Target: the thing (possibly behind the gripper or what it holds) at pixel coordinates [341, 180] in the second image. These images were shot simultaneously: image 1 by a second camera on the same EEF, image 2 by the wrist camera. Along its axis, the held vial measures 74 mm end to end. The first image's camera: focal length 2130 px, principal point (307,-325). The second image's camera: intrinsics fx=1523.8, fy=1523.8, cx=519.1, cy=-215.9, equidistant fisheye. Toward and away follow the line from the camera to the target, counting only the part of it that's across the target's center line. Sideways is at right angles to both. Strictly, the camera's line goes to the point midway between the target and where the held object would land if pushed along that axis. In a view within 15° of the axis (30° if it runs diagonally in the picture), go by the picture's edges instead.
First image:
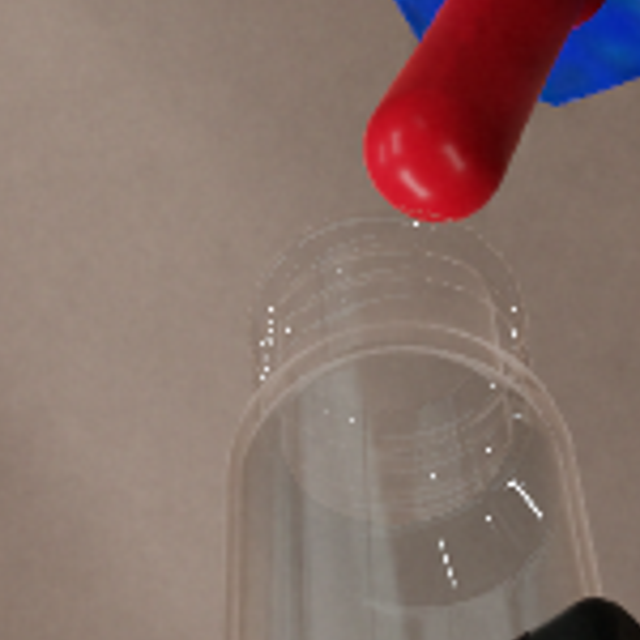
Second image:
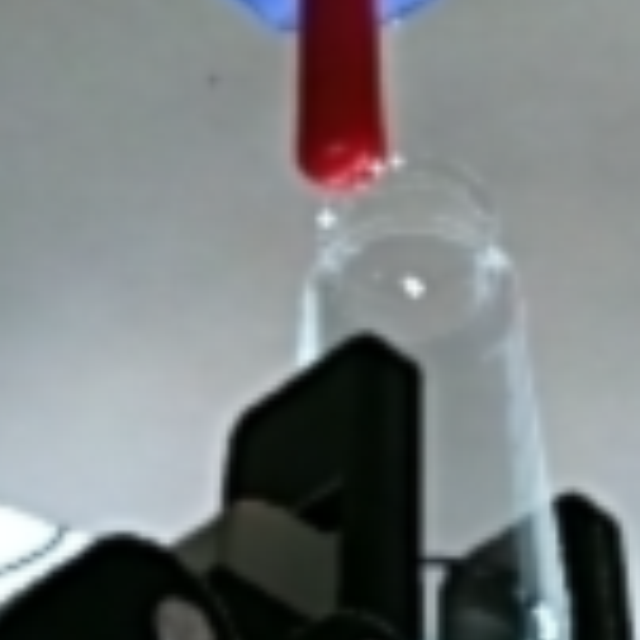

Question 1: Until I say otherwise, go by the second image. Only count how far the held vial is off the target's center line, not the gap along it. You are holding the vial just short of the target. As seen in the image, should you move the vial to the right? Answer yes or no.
No
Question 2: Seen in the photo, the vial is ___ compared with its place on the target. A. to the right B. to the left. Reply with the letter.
A
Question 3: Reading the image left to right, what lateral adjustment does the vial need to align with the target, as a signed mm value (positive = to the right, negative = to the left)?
-9 mm
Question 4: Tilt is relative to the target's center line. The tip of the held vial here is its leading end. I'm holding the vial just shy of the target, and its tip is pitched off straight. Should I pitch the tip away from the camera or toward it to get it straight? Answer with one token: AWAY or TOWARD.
TOWARD
